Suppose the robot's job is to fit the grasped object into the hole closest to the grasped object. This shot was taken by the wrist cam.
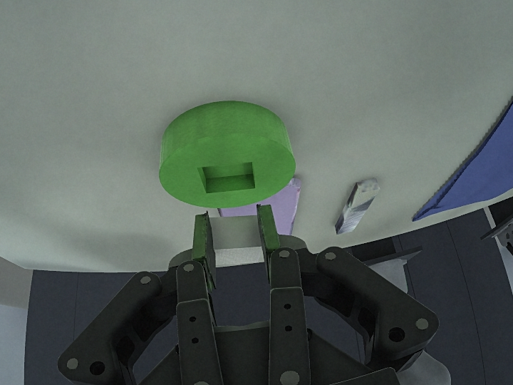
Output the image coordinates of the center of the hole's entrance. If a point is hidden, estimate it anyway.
(228, 178)
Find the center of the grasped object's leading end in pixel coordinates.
(232, 226)
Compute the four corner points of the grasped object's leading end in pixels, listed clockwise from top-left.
(208, 217), (259, 214), (253, 233), (208, 236)
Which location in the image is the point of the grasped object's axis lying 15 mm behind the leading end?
(235, 248)
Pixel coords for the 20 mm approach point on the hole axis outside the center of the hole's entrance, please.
(230, 206)
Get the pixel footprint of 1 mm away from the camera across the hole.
0.8
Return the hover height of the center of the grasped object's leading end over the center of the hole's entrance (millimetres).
29.5 mm
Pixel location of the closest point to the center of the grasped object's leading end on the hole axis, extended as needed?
(232, 220)
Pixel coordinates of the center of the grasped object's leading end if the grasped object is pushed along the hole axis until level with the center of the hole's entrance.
(228, 185)
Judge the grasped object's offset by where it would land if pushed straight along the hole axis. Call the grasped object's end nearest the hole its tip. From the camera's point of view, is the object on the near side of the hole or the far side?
The far side.
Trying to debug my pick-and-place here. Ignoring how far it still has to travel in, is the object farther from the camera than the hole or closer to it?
Farther
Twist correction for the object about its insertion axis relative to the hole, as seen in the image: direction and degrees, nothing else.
counterclockwise 8°
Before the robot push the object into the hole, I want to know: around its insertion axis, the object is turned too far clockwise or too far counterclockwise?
Too far clockwise
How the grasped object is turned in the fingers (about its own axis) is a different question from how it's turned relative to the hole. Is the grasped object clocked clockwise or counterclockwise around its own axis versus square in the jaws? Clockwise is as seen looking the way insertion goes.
Clockwise
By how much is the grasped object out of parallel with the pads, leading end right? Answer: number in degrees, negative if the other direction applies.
0
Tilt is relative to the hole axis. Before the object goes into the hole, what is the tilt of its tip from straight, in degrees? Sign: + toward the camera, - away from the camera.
-3°
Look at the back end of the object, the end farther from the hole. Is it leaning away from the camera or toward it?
Toward it
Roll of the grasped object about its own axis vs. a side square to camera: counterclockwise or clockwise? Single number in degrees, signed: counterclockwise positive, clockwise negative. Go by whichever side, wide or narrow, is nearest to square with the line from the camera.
-7
